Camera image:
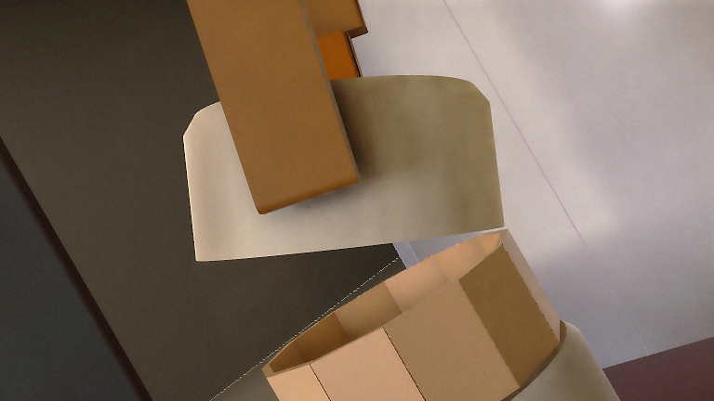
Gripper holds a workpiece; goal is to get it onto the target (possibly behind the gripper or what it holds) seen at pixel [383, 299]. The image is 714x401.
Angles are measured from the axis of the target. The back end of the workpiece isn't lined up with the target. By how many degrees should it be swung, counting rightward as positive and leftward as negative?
-24°
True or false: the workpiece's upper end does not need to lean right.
true
